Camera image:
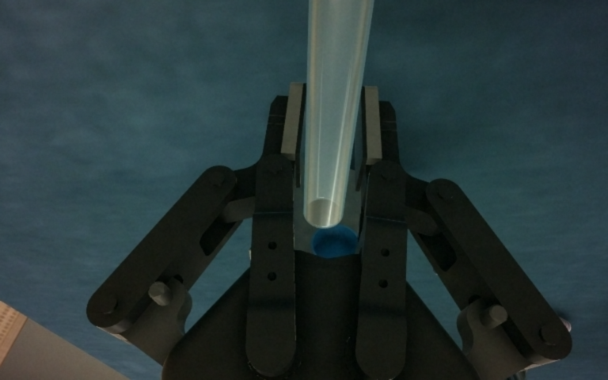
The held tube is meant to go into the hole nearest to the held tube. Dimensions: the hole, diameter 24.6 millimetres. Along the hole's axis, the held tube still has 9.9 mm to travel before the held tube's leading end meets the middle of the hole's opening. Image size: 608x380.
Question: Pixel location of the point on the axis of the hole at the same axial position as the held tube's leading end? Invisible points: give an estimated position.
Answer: (337, 233)
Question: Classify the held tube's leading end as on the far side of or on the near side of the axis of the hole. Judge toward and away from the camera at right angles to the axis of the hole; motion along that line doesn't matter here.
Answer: Far side
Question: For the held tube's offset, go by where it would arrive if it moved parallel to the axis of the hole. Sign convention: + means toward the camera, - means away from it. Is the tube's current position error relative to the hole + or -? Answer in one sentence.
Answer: The error is -.
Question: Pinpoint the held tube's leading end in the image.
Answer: (323, 212)
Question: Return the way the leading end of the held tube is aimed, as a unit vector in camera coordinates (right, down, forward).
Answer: [-0.02, 0.66, 0.75]
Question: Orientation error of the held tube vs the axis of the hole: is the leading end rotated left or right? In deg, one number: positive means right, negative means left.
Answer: 0
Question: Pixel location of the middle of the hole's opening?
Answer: (336, 244)
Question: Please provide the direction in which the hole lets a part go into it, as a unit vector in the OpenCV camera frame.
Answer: [-0.02, 0.66, 0.75]
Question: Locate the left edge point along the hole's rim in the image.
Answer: (313, 241)
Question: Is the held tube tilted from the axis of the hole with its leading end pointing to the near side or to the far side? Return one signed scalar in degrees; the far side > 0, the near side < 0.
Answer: 0
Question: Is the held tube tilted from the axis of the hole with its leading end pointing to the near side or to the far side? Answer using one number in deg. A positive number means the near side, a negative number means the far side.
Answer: 0
